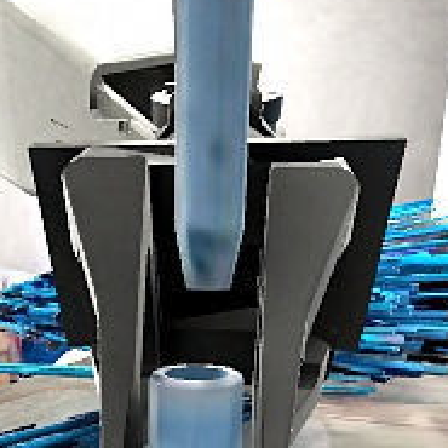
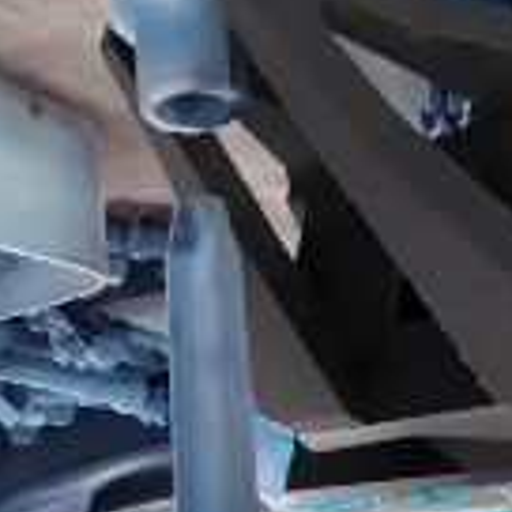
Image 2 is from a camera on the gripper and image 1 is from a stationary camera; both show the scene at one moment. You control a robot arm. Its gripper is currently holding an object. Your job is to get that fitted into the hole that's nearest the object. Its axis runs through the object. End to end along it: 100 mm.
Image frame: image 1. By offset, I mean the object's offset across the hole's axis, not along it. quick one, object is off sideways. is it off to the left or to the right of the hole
to the right

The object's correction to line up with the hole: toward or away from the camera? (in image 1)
Toward

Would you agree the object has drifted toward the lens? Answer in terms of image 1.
No

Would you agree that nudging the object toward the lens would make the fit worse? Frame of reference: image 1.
No
